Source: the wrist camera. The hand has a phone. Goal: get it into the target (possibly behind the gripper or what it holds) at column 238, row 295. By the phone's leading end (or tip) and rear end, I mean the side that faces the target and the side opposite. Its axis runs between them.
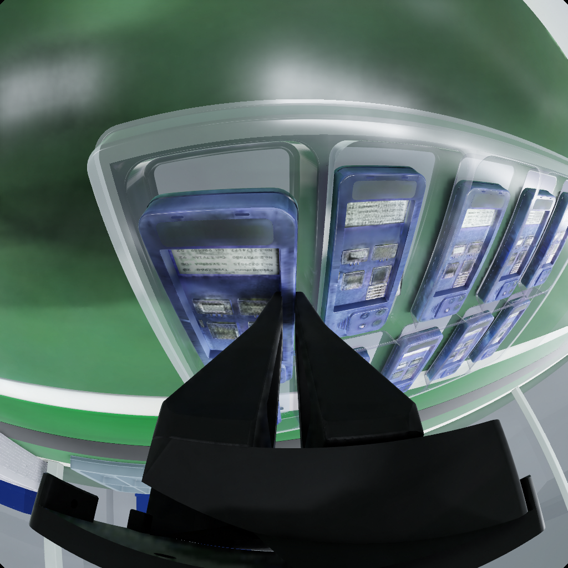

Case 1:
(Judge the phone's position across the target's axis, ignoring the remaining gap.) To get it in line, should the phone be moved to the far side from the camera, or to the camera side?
To the far side from the camera, 5.3 mm.
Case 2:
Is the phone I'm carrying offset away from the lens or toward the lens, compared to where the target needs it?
It's offset toward the lens.
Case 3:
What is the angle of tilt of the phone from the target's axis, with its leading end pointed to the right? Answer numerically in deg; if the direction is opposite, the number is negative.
12
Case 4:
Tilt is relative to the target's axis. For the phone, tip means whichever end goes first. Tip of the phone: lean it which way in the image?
Left
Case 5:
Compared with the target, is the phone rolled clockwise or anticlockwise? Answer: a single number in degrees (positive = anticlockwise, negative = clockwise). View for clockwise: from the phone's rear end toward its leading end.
0
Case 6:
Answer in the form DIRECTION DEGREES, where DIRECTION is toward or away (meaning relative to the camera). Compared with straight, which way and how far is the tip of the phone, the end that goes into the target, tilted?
toward 6
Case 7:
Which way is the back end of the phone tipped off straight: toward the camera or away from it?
The back end is tipped away from the camera.
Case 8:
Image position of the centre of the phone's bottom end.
(242, 306)
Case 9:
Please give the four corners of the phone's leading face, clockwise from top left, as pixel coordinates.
(146, 193), (305, 185), (296, 364), (214, 361)
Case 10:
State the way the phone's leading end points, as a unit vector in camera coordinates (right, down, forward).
[0.02, -0.74, 0.68]
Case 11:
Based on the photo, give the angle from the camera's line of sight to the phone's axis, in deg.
53 degrees
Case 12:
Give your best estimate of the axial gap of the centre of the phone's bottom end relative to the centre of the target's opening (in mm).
13.8 mm
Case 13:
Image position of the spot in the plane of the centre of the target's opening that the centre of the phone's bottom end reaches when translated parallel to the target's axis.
(239, 287)
